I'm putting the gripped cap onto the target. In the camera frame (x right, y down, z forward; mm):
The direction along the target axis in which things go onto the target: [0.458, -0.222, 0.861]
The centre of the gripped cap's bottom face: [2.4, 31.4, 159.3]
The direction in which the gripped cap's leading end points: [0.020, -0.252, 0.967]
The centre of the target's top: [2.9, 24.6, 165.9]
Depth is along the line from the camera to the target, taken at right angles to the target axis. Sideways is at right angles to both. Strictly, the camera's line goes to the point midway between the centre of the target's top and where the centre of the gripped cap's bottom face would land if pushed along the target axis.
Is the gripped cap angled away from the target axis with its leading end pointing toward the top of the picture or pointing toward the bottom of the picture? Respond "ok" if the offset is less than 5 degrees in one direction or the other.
Up
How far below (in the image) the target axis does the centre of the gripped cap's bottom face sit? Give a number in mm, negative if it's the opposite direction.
6
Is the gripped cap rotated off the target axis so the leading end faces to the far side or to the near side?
Far side
